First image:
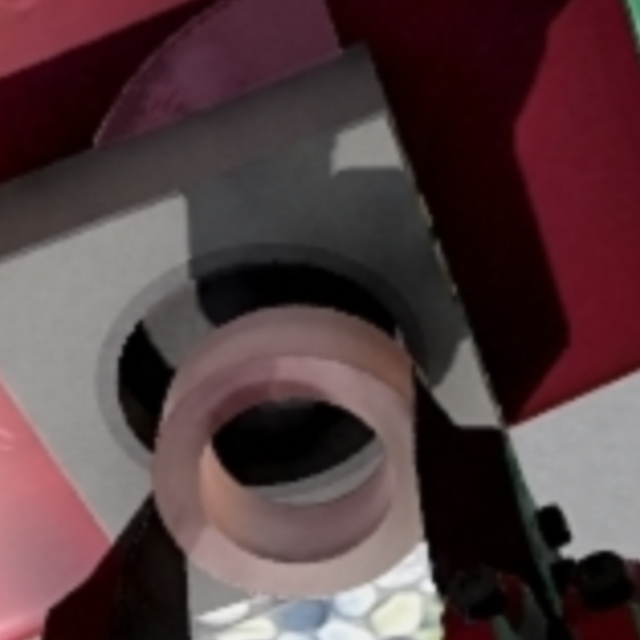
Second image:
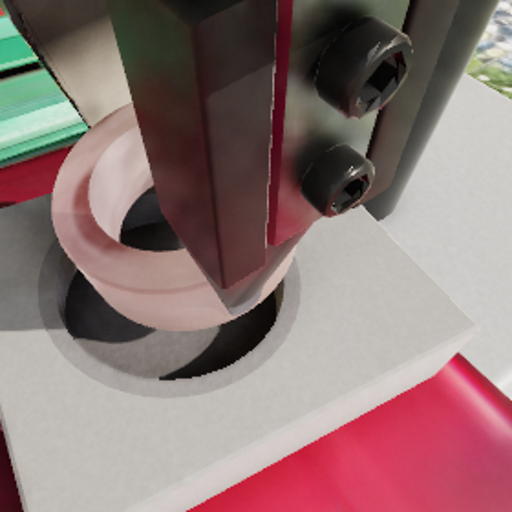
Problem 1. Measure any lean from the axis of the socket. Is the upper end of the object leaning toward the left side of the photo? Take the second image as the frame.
Yes
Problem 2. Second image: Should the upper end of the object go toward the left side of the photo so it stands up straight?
No
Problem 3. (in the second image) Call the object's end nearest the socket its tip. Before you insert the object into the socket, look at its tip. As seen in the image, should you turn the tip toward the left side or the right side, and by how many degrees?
The left side, 11 degrees
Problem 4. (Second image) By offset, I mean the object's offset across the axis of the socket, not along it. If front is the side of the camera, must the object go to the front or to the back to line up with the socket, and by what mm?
To the front, 5 mm.
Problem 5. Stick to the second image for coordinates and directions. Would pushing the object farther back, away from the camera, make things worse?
Yes
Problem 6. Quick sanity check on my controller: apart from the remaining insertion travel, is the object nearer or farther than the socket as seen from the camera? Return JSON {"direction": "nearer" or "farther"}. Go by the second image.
{"direction": "farther"}
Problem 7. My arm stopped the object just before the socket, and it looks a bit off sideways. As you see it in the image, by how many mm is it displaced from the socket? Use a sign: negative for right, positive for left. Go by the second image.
-4 mm
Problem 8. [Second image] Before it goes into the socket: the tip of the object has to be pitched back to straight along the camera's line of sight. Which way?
Toward the lens
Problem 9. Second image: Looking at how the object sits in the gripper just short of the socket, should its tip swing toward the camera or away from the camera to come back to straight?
Its tip should swing 9° toward the camera.
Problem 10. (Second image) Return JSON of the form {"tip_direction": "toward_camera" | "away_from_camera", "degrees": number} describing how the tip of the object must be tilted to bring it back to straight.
{"tip_direction": "toward_camera", "degrees": 9}
